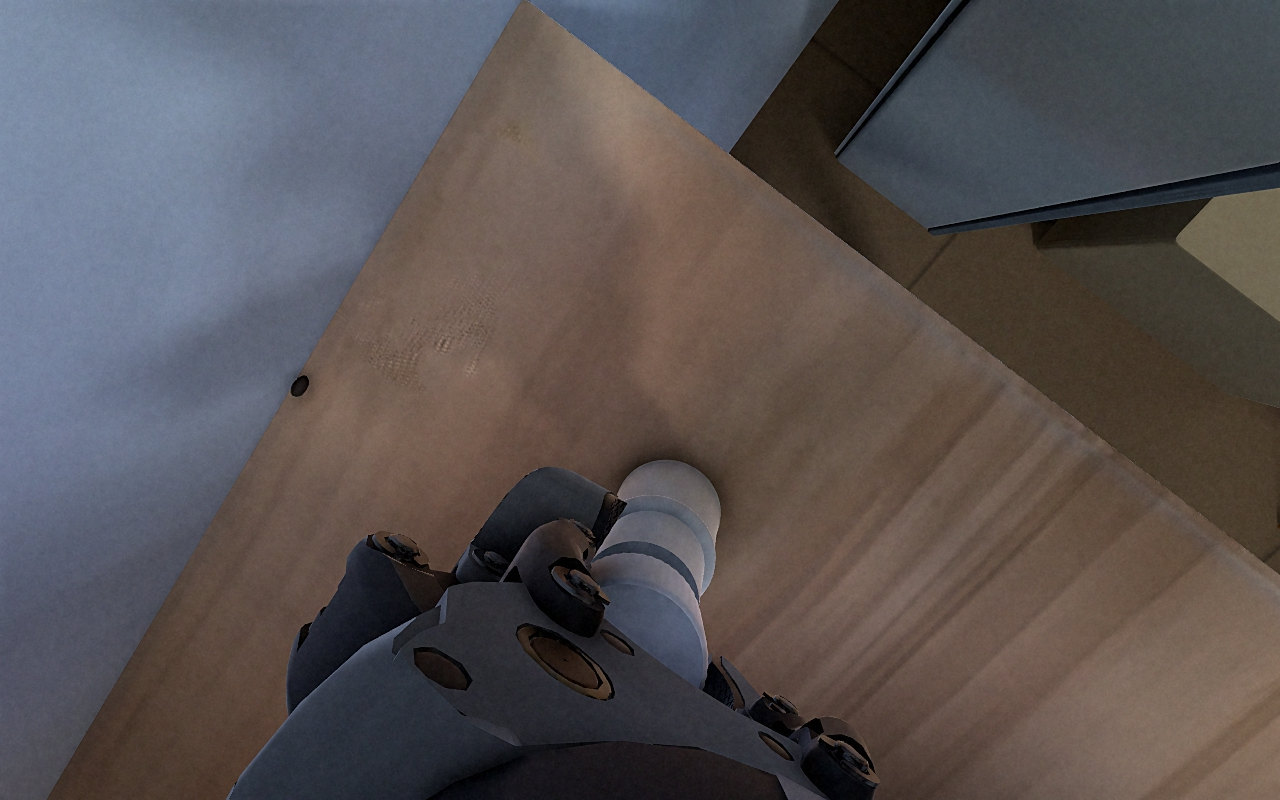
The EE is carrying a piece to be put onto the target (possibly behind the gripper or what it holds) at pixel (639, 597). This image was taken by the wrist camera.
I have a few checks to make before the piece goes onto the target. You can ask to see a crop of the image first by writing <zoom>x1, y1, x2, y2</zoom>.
<zoom>540, 550, 760, 770</zoom>
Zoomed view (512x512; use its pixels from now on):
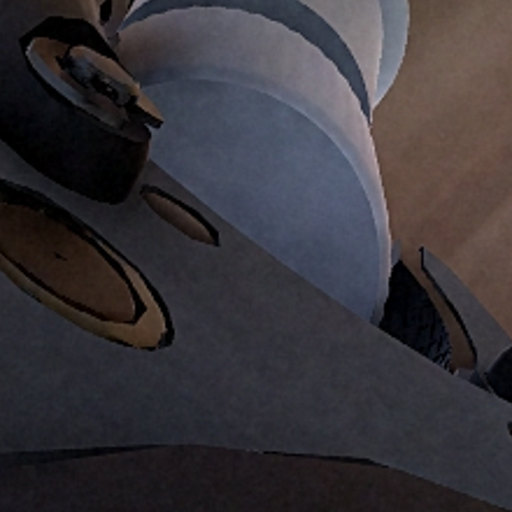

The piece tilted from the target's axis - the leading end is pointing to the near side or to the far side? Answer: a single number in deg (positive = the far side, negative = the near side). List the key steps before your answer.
If it were straight, the piece would be seen about 31° from end-on
It's seen about 19° from end-on
Its rear end leans 31 - 19 = 12° to the near side, so its leading end points to the far side
=> 12

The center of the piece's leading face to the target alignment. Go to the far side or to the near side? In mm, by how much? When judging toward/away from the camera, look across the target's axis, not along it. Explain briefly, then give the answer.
Leading end at (207, 173), target at (230, 110)
Gap along the axis ≈ 10.5 mm
Pushed straight on, it lands at (223, 126)
Its miss has a component of 17.5 px to the far side
Scale that way ≈ 7.89 px/mm
Offset = 17.5 / 7.89 = 2.2 mm
=> 2.2 mm to the near side

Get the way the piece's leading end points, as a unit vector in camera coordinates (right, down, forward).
[0.02, -0.01, 1.00]

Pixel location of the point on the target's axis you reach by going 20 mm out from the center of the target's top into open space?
(199, 204)
